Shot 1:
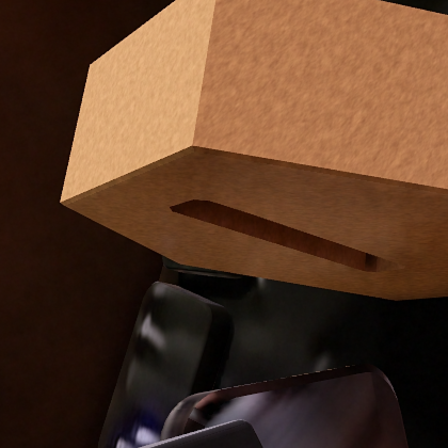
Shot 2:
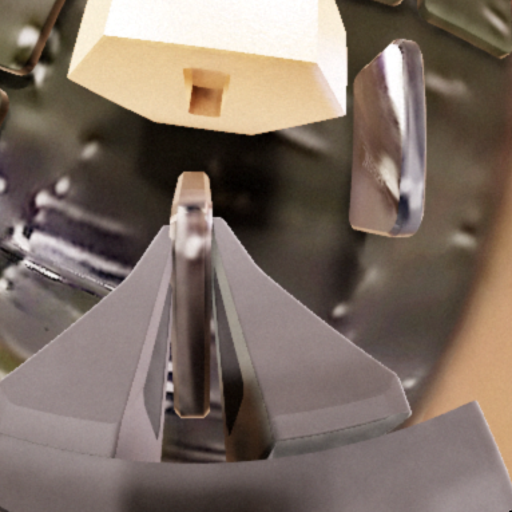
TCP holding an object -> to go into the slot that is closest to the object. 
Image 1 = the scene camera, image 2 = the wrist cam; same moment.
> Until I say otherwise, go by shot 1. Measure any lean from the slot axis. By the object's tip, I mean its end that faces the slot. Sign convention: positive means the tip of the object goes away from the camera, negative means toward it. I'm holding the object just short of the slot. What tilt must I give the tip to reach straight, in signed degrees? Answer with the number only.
3
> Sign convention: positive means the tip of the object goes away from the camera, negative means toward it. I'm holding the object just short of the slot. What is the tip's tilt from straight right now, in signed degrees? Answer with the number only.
-3
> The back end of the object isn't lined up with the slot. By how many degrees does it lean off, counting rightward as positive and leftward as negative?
+16°
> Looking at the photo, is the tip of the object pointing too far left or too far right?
It's pointing too far left.
